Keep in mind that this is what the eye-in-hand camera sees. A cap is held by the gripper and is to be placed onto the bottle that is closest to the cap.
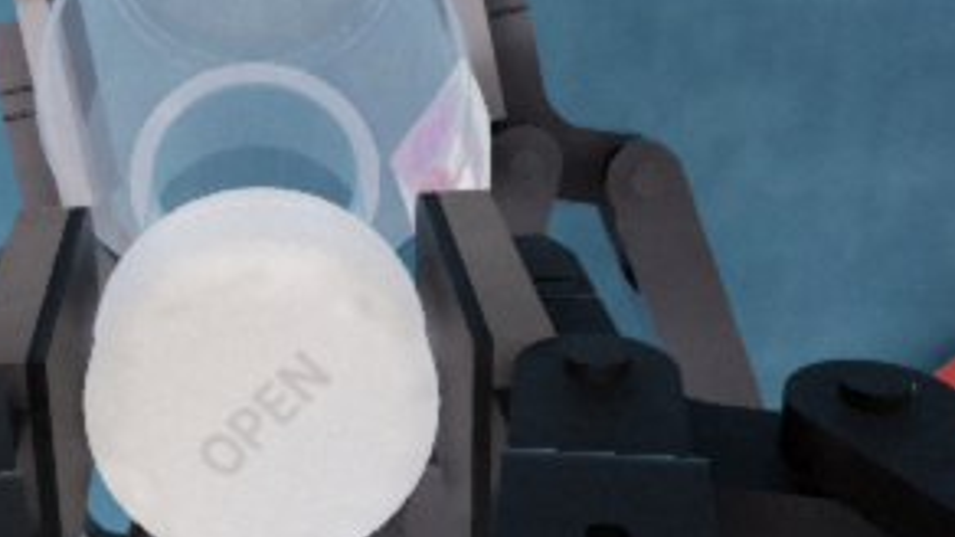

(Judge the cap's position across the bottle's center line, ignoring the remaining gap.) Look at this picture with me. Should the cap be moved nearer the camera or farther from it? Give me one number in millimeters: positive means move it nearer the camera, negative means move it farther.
+2.8 mm
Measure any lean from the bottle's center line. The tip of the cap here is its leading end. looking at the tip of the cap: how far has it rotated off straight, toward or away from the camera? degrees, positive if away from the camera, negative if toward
+6.6°
